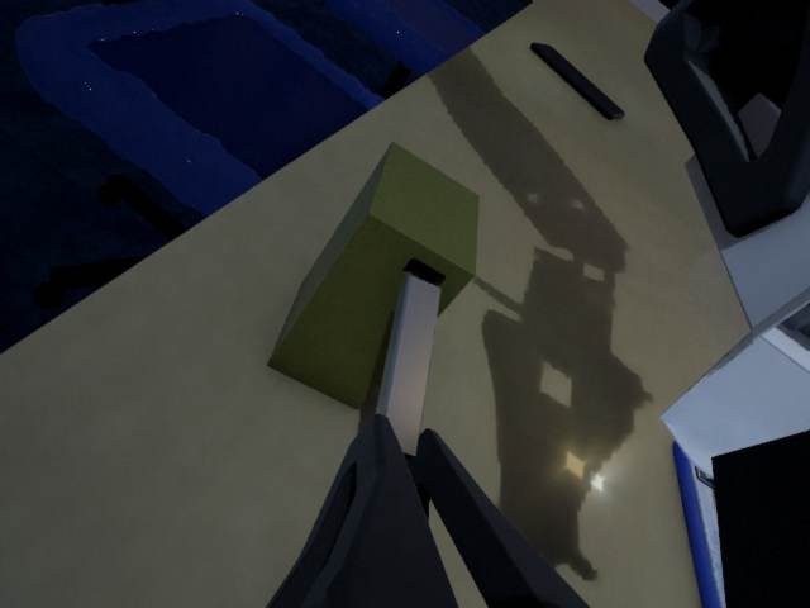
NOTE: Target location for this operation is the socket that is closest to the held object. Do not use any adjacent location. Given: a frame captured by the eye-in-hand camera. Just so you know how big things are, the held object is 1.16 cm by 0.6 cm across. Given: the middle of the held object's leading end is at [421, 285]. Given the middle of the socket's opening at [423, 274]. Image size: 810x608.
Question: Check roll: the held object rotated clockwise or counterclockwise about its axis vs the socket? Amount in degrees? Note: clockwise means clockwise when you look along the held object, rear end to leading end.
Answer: counterclockwise, 1 deg
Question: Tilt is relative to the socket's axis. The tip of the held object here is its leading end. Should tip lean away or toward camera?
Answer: away
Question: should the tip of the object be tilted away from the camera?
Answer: yes
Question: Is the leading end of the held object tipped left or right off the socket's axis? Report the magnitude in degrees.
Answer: 0 deg
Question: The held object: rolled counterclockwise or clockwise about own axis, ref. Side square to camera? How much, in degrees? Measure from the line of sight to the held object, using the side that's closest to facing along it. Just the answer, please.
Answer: clockwise, 23 deg
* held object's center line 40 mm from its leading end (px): [401, 407]
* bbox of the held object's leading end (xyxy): [400, 274, 442, 296]
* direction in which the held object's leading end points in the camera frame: [0.15, -0.84, 0.52]
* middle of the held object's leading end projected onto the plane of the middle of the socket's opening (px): [423, 273]
